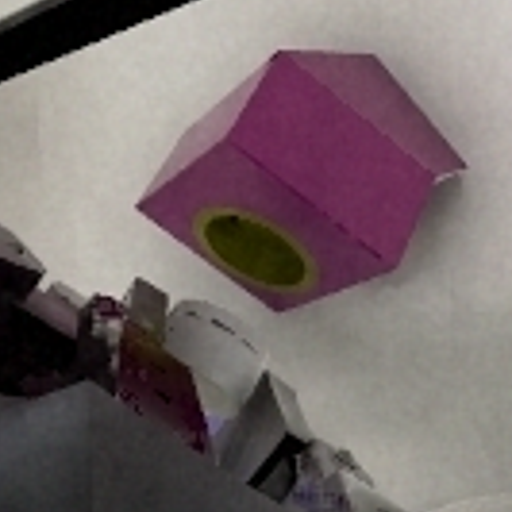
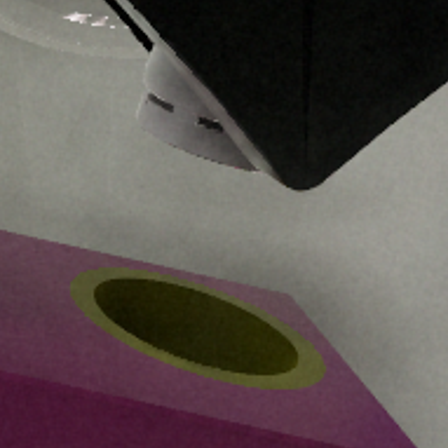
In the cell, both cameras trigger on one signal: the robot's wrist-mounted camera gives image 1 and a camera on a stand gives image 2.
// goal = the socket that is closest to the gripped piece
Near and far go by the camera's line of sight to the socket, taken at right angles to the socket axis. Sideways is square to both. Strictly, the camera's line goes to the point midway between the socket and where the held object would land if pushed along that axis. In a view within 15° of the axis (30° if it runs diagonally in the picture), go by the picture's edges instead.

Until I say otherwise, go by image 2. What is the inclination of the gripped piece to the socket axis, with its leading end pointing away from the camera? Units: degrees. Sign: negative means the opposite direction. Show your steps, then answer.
If it were straight, the gripped piece would be seen about 79° from end-on
It's seen about 78° from end-on
Its rear end leans 79 - 78 = 1° nearer to the camera, so its leading end points further from the camera
=> 1
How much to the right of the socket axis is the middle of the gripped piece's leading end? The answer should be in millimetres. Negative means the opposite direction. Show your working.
Leading end at (233, 143), socket at (194, 322)
Gap along the axis ≈ 20.2 mm
Pushed straight in, it lands at (163, 313)
Its miss has a component of 31.6 px to the left
Scale that way ≈ 9.3 px/mm
Offset = 31.6 / 9.3 = 3.4 mm
=> -3.4
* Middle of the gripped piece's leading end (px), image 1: (220, 331)
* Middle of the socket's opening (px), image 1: (254, 252)
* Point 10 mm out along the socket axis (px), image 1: (232, 290)
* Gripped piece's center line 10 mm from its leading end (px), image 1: (196, 373)
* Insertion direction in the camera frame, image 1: [0.46, -0.66, 0.59]
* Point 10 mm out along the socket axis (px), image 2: (228, 242)
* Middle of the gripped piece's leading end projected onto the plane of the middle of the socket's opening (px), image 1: (265, 250)
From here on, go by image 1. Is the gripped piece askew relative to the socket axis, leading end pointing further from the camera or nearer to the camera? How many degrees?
1 degree further
